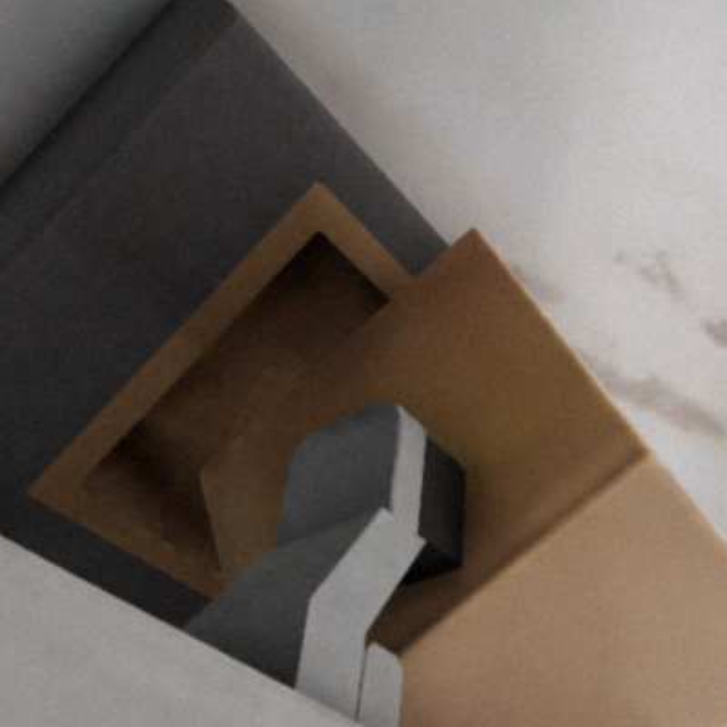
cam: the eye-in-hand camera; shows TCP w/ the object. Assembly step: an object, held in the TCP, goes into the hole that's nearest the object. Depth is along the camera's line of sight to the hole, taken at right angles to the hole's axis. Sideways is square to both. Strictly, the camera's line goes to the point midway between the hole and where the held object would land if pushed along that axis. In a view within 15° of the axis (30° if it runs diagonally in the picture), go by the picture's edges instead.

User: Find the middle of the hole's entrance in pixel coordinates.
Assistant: (321, 459)
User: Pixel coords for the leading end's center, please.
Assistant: (442, 456)
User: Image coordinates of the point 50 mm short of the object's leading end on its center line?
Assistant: (544, 652)
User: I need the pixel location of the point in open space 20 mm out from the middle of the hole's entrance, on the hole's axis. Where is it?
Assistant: (351, 514)
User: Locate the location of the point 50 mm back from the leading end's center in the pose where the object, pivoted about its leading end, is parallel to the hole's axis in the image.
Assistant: (569, 628)
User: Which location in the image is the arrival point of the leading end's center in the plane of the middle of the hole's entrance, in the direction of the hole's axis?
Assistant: (403, 403)
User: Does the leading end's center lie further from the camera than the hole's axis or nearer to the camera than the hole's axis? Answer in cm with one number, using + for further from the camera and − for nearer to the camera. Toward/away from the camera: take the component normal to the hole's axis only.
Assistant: -0.10
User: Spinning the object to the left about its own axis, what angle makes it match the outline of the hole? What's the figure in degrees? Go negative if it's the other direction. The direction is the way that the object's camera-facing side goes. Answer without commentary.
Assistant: 1
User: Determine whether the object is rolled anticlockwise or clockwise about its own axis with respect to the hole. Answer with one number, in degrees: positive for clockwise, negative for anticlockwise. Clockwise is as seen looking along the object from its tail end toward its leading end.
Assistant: 1
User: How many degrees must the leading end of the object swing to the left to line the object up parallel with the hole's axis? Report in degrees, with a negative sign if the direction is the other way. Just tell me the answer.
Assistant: 5
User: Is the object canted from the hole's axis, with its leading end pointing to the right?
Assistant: Yes
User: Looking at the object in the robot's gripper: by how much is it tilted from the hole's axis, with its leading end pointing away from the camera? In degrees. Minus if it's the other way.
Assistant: -2
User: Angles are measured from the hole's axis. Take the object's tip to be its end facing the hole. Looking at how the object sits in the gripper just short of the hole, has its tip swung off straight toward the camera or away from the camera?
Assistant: Its tip has swung 2° toward the camera.
